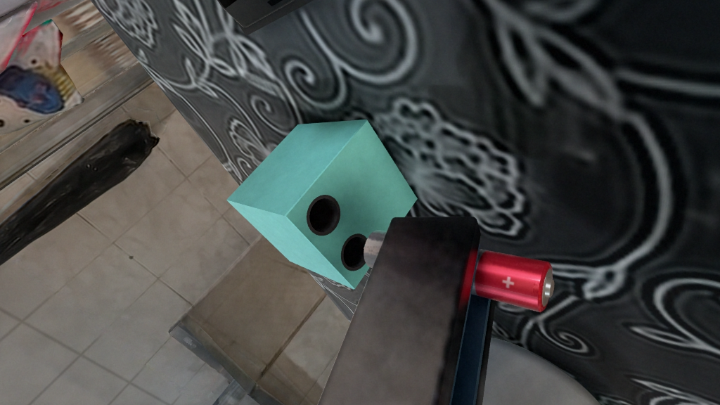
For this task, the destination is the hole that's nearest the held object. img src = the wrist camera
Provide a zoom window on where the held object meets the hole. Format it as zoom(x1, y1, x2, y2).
zoom(200, 40, 490, 330)
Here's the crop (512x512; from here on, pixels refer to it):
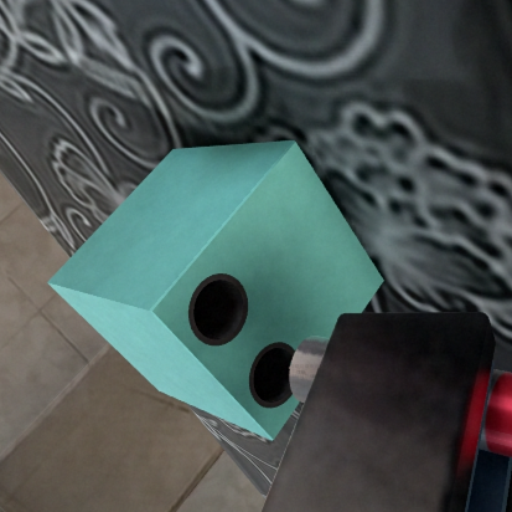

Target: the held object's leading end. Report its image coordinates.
x=306, y=368

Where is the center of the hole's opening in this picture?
x=219, y=309

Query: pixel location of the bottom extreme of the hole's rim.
x=211, y=339

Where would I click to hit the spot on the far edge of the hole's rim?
x=242, y=316

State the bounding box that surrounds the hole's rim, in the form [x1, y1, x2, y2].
[193, 279, 243, 339]

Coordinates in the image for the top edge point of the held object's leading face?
x=313, y=335

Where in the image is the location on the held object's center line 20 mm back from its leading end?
x=426, y=395

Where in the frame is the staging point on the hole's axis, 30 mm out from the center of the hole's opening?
x=333, y=336

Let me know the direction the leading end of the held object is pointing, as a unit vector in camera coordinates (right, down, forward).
[-0.79, -0.11, 0.61]

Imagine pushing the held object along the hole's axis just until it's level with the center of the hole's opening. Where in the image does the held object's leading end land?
x=202, y=337

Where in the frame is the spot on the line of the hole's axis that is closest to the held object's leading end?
x=324, y=334

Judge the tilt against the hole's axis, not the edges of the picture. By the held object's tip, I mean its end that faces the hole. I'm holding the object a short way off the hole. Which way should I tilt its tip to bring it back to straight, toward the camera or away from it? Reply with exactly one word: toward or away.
away

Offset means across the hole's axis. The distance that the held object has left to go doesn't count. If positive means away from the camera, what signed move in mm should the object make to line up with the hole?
+2 mm

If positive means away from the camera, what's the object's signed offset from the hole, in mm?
-2 mm

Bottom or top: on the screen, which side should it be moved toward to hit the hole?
top

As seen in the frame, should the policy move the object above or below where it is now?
Above

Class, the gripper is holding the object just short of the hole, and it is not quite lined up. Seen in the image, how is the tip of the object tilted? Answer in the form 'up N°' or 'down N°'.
down 3°

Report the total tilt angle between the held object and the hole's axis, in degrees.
11
